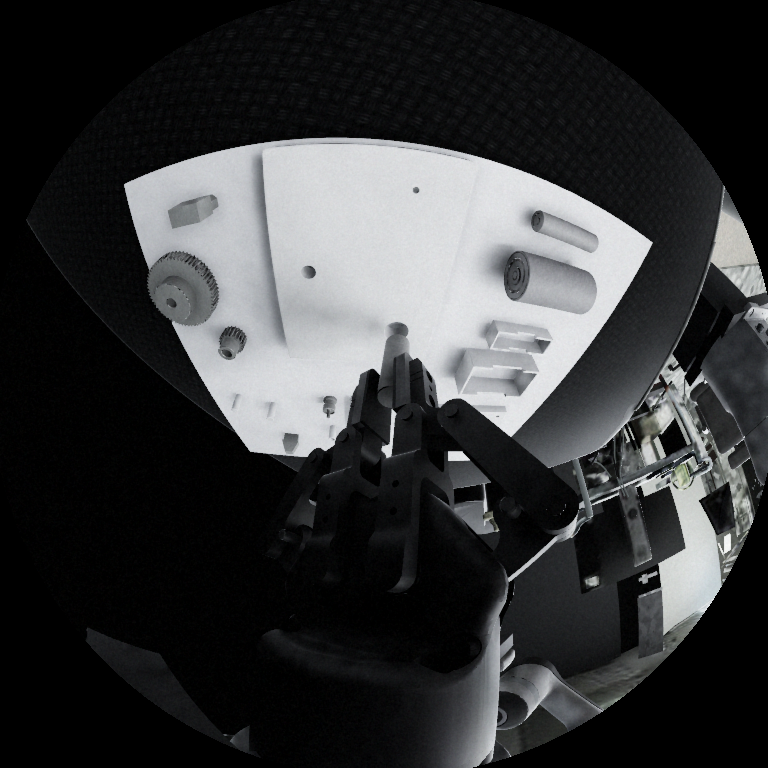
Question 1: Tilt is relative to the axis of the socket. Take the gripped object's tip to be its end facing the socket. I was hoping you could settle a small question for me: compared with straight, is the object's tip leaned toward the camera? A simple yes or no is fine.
No
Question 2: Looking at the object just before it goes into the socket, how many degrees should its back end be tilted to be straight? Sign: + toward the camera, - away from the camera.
-11°
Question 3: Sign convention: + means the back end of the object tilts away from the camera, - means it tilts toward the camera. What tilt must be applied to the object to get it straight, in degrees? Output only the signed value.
+11
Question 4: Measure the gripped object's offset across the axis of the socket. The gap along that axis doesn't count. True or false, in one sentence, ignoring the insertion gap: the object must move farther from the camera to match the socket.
True, it must move farther from the camera.
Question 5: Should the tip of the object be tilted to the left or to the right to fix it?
The tip should be tilted to the left.
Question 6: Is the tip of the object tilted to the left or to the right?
The tip is tilted to the right.
